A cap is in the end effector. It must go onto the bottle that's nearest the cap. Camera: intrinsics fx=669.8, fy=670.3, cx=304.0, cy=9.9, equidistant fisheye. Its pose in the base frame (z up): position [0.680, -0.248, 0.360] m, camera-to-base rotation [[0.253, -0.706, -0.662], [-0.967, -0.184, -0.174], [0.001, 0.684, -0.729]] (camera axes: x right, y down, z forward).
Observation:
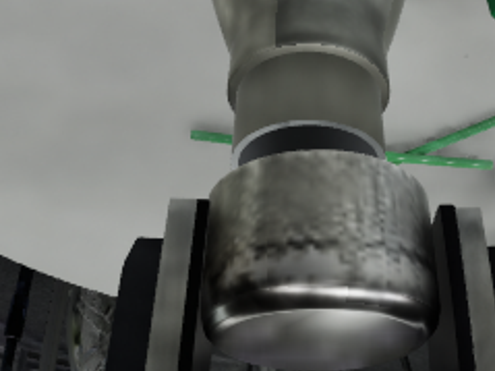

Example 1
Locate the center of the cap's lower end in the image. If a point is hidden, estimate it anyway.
[317, 205]

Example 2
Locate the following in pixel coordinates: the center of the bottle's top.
[308, 167]

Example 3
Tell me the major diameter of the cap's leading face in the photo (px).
218 px

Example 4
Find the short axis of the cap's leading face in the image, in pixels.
111 px

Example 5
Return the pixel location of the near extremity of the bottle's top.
[307, 119]

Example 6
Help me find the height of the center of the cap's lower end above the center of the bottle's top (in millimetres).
15.5 mm

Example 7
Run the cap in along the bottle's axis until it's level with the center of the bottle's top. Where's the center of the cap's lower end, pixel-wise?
[316, 136]

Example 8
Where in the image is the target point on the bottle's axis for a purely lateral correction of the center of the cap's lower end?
[309, 233]

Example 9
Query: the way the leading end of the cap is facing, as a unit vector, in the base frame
[-0.01, -0.01, -1.00]

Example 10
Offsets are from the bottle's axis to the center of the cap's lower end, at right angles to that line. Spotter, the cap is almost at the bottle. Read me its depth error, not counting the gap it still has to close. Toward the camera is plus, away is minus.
+10.8 mm

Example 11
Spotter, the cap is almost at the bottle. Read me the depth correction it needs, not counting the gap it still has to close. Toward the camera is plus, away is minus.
-10.8 mm

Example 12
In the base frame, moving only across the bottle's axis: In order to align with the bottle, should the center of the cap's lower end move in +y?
No

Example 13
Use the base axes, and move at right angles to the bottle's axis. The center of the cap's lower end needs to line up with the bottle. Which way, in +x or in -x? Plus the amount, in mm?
-x, 10.9 mm

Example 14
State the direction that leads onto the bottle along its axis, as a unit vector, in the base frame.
[0.00, 0.00, -1.00]

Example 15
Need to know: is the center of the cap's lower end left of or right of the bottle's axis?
Right

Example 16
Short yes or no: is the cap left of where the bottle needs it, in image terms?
No

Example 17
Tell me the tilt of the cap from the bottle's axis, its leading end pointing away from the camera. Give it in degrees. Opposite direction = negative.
0
